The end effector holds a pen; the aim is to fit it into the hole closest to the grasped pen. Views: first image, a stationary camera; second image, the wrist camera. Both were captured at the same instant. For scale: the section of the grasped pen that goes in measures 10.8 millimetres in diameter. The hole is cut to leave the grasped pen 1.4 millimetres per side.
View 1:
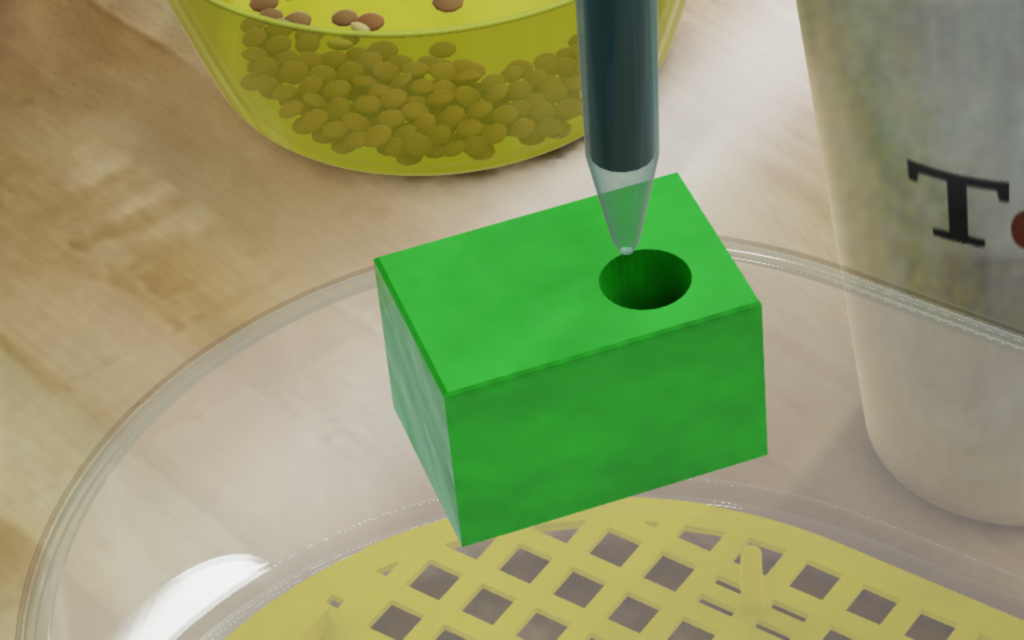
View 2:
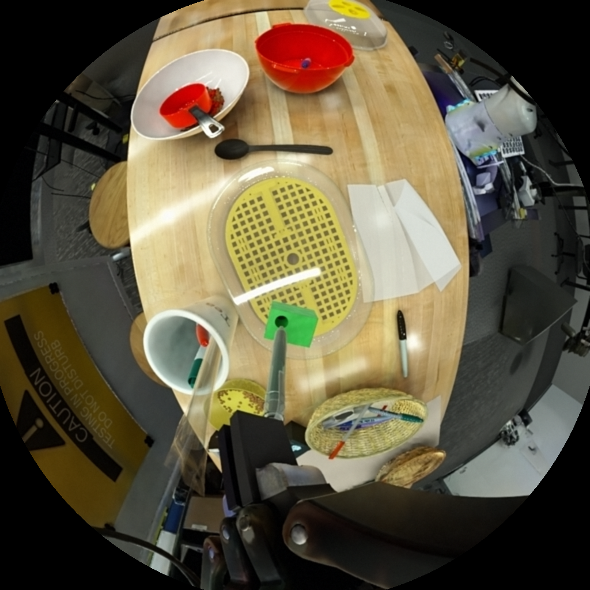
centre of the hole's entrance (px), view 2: (281, 322)
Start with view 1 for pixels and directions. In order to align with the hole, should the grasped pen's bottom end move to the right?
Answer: yes
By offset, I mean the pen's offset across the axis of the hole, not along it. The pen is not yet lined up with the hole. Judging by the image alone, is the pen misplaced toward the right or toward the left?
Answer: Toward the left
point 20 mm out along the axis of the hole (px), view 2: (281, 329)
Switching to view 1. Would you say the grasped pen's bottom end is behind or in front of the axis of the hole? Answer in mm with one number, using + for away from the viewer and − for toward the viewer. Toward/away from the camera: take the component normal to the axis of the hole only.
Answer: 3.8
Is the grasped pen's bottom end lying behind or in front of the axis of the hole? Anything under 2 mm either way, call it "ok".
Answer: behind
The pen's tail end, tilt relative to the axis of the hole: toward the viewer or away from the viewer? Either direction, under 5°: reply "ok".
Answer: ok
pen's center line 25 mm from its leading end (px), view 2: (280, 337)
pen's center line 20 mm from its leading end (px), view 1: (622, 141)
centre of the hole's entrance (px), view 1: (645, 279)
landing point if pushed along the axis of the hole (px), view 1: (627, 263)
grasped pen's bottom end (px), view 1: (626, 250)
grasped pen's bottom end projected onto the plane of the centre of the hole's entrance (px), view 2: (281, 326)
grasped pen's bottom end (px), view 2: (281, 327)
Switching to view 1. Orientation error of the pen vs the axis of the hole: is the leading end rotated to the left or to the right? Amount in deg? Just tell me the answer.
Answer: 1° left
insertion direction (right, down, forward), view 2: [-0.06, -0.22, 0.97]
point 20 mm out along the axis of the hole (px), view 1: (637, 172)
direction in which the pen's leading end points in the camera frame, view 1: [0.05, 0.76, 0.64]
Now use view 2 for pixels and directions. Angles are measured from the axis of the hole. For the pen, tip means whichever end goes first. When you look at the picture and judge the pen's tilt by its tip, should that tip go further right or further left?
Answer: The tip should go further left.
